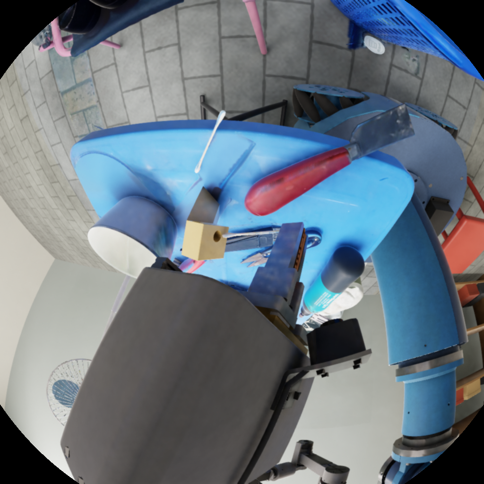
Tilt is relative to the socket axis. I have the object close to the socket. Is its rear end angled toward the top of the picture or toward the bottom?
Top

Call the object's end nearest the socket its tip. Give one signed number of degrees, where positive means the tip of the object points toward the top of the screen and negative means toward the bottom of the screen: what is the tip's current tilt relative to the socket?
-15

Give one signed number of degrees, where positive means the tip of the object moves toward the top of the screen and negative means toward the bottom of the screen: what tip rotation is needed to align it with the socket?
15

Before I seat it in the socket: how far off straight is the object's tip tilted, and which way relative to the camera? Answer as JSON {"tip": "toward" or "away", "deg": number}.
{"tip": "away", "deg": 4}

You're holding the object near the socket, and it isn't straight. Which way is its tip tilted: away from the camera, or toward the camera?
away

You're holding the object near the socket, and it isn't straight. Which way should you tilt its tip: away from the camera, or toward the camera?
toward

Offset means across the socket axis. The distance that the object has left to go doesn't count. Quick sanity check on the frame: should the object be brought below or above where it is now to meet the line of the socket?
Below

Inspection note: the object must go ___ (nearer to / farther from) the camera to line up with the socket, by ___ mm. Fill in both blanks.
Nearer to, 6.9 mm
